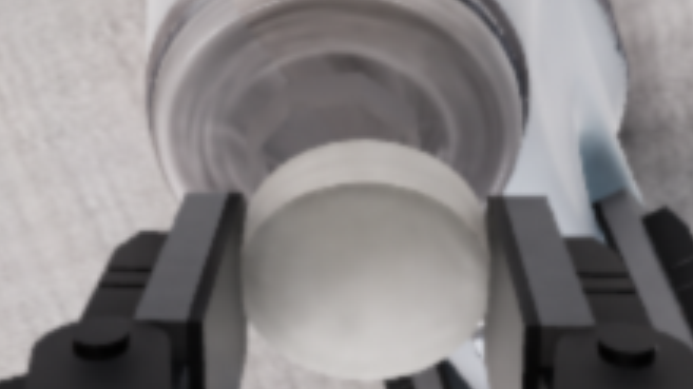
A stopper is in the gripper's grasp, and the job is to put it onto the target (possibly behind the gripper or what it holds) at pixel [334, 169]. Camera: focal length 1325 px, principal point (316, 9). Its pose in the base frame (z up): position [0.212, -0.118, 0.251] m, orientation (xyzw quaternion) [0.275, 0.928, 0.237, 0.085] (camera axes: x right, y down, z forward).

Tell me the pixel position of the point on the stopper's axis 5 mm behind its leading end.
(364, 268)
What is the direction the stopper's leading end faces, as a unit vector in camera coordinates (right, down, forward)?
[0.03, -0.48, 0.88]
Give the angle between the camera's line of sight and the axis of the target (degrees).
36 deg
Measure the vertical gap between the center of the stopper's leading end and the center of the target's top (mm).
18.4 mm
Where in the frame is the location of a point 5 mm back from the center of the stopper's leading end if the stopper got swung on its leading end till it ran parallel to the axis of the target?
(364, 269)
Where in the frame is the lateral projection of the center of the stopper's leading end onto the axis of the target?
(332, 257)
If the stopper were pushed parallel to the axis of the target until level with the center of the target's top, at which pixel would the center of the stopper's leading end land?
(364, 155)
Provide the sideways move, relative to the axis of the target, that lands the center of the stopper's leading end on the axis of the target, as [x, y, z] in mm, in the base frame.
[4.6, -0.1, 0.0]
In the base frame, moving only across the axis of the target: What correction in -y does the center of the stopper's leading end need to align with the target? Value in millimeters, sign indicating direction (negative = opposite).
0.1
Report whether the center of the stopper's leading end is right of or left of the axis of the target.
Right
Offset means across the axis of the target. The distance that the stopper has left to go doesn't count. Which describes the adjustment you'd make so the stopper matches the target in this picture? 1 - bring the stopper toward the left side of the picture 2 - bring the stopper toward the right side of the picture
1
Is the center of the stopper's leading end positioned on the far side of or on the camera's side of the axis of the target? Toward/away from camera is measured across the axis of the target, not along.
Camera's side
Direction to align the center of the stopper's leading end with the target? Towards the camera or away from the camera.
Away
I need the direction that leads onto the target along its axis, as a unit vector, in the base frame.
[0.00, 0.00, -1.00]
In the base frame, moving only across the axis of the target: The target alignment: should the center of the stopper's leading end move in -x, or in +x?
+x
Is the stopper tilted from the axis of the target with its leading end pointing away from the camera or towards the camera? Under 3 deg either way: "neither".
neither
